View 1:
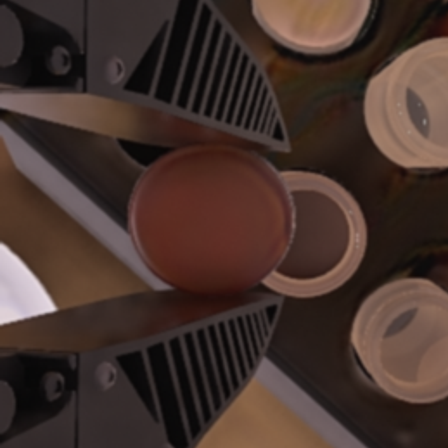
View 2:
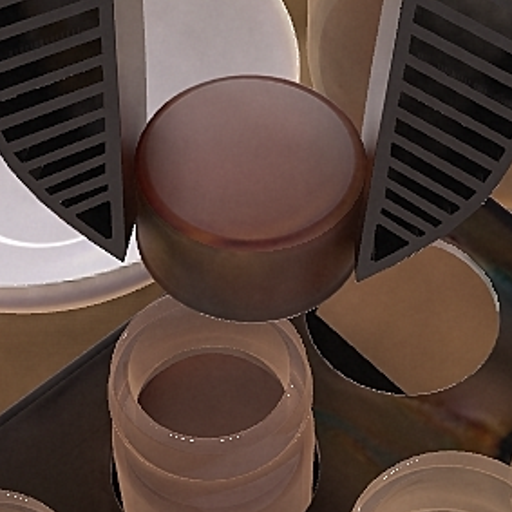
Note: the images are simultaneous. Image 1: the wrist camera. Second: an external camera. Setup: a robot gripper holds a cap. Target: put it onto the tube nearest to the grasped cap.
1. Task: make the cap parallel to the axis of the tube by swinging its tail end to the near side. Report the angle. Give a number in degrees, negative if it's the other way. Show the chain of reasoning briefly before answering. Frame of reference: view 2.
Leading end at [250, 229]
10 mm back along its center line: [251, 182]
If it were straight, that would be at [249, 183]
The difference has a component of 0.6 px to the far side
At about 6.08 px/mm, that's 0.6 / 6.08 = 0.1 mm
Its tail end leans asin(0.1 / 10) = 1° that way, so its leading end points to the near side
So: 1
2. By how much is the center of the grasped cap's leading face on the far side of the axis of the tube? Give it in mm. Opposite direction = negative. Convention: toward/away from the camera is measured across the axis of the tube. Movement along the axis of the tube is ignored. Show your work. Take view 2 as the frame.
Leading end at [250, 229], tube at [209, 364]
Gap along the axis ≈ 6.0 mm
Pushed straight on, it lands at [251, 256]
Its miss has a component of 106.2 px to the far side
Scale that way ≈ 6.14 px/mm
Offset = 106.2 / 6.14 = 17.3 mm
So: 17.3
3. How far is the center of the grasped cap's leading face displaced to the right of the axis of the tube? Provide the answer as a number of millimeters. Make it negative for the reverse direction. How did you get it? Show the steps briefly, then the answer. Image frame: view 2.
Leading end at [250, 229], tube at [209, 364]
Gap along the axis ≈ 6.0 mm
Pushed straight on, it lands at [251, 256]
Its miss has a component of 46.2 px right
Scale that way ≈ 7.42 px/mm
Offset = 46.2 / 7.42 = 6.2 mm
So: 6.2
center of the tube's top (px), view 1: [305, 238]
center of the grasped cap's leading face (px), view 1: [217, 217]
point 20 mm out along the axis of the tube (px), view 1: [309, 245]
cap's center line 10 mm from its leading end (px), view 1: [214, 218]
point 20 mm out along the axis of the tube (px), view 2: [203, 276]
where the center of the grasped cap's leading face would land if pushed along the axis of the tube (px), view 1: [218, 215]
